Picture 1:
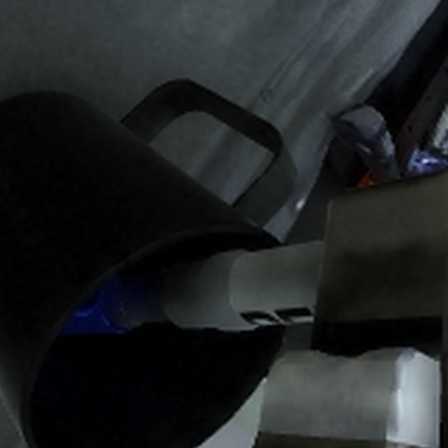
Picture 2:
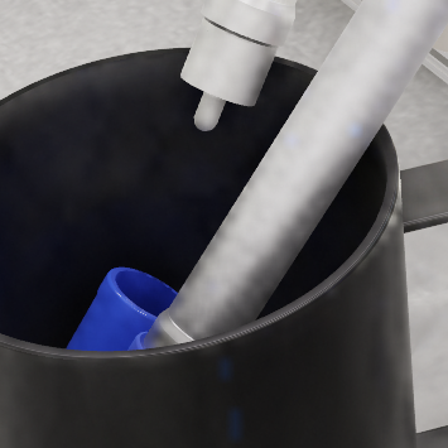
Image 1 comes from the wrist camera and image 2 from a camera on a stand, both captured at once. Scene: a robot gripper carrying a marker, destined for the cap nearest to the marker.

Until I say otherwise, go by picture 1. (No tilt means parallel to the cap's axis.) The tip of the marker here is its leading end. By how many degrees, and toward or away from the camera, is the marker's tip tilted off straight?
11 degrees, away from the camera.

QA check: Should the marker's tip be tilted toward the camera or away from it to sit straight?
The tip should be tilted 11° toward the camera.

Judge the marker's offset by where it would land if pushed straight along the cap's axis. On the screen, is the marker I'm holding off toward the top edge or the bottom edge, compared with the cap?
bottom

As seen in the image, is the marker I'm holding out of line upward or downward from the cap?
downward

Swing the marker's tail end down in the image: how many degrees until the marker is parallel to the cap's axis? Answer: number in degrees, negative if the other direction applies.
1

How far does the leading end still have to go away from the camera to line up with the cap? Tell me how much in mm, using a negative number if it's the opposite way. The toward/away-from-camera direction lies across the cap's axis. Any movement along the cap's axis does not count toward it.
6
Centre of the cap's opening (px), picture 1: (80, 281)
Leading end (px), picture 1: (161, 297)
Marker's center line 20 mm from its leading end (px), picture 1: (229, 291)
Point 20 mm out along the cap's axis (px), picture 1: (136, 277)
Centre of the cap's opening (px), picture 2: (152, 296)
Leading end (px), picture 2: (201, 130)
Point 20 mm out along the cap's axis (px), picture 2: (207, 205)
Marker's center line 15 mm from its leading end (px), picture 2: (234, 49)
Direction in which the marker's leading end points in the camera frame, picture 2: [-0.37, 0.89, 0.28]
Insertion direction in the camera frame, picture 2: [-0.48, 0.78, 0.40]
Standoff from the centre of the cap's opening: 31 mm
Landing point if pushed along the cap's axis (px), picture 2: (114, 275)
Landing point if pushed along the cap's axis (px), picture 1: (66, 302)
